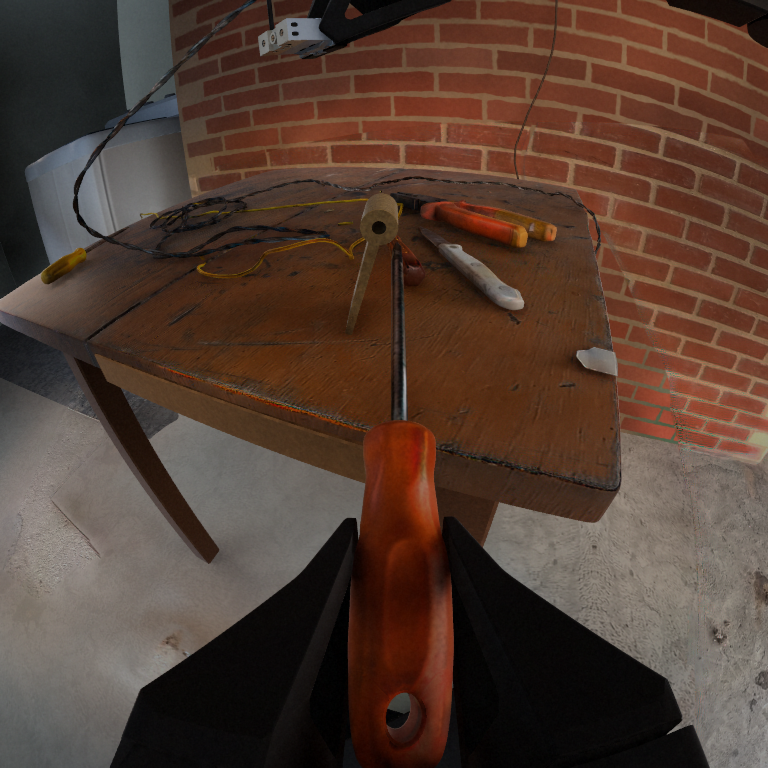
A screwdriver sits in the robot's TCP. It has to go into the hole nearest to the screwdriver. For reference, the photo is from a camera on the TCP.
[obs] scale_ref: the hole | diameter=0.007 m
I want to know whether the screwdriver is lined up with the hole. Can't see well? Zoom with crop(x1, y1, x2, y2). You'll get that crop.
crop(350, 200, 450, 300)
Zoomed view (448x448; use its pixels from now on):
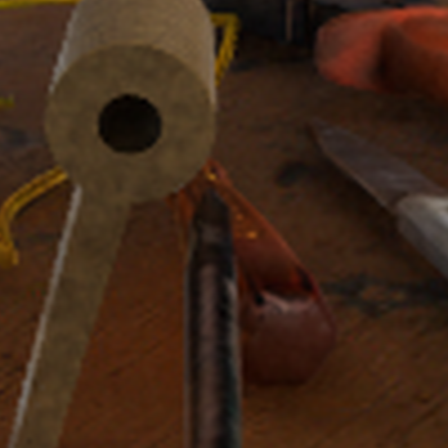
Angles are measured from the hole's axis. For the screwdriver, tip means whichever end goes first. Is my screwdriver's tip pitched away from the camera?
No.
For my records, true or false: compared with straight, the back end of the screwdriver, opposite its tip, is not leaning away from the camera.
False
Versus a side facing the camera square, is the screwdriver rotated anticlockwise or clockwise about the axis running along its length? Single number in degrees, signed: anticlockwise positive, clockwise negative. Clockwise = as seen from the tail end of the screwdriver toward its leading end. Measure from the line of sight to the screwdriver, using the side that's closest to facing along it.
-23
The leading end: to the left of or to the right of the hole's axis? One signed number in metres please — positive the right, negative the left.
0.0089
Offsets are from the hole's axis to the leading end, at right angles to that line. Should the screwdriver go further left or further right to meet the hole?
left
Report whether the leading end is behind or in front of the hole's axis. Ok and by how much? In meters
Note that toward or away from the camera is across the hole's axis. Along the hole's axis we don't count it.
0.0060 m behind
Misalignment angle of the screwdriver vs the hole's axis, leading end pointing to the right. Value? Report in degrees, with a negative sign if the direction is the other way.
-1
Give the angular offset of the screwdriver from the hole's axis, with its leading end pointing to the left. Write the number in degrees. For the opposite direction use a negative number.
1
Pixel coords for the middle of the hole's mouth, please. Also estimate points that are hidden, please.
(129, 124)
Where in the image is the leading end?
(208, 190)
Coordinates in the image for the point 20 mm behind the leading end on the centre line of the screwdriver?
(211, 294)
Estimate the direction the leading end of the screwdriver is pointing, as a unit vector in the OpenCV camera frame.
[0.01, -0.79, 0.61]
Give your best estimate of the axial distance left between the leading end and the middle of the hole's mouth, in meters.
0.0038
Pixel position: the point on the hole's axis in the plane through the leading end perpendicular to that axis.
(128, 134)
